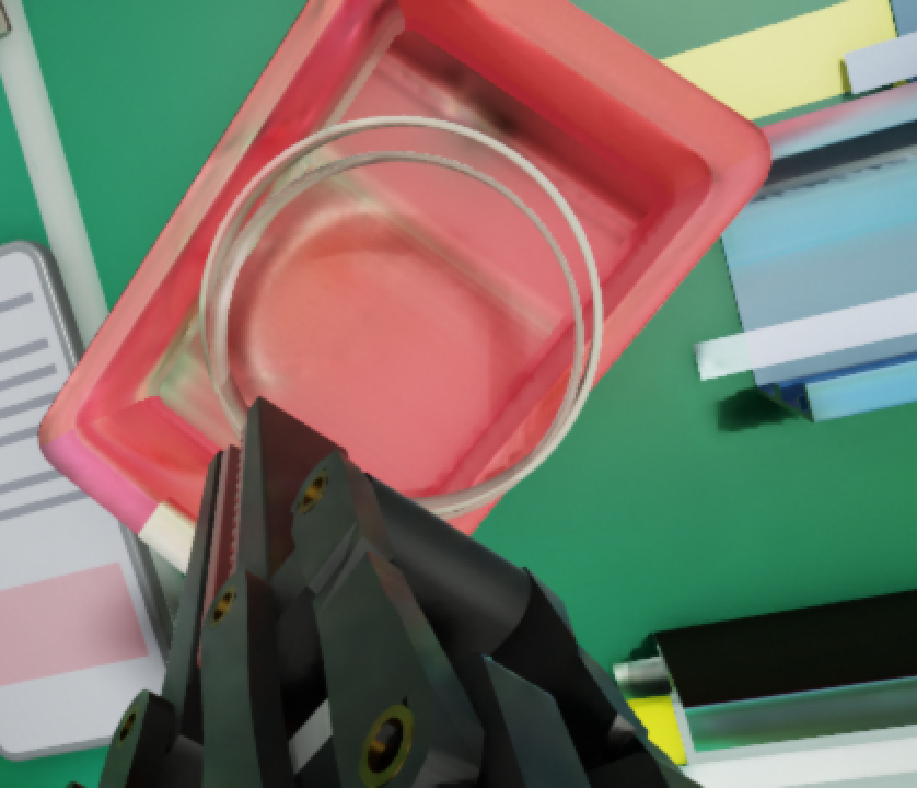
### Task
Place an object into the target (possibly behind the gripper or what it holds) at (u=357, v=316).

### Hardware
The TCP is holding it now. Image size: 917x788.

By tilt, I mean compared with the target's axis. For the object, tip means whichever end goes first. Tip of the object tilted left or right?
Right

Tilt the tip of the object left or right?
Left

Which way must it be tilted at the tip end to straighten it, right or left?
left

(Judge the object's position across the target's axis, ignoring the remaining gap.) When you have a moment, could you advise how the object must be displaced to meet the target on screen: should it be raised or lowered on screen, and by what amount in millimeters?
Raised, 3 mm

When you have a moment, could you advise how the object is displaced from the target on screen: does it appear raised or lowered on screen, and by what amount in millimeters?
Lowered, 3 mm

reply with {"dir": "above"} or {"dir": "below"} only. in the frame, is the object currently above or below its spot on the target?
{"dir": "below"}

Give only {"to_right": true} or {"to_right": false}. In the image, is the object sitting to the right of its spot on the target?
{"to_right": true}
